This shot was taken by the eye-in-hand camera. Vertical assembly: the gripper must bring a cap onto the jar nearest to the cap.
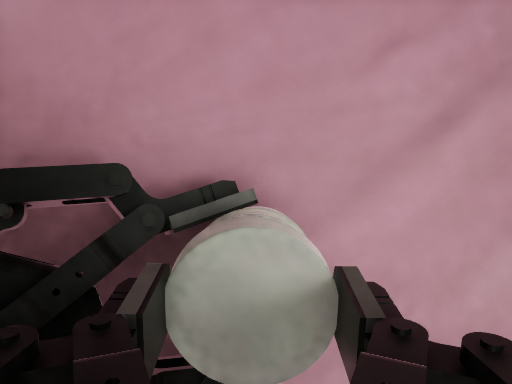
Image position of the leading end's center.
x=250, y=292
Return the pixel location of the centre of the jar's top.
x=251, y=277
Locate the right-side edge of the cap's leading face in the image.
x=332, y=293
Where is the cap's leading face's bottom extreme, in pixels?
x=251, y=364
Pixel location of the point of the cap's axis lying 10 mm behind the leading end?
x=250, y=307
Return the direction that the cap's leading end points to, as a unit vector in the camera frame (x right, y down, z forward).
[0.01, -0.24, 0.97]
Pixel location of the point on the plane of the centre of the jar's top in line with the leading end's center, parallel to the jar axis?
x=250, y=287
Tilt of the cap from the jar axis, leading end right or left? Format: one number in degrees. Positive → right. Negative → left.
1
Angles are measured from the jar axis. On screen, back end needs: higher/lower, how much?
Higher, 14°
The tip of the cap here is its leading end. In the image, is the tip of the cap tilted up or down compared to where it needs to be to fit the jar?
up
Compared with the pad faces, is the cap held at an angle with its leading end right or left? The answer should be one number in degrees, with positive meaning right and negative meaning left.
1
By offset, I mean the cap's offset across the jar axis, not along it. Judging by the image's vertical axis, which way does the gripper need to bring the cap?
Up
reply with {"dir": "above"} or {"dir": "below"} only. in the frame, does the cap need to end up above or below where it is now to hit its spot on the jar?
{"dir": "above"}
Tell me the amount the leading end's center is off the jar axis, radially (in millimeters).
3.6
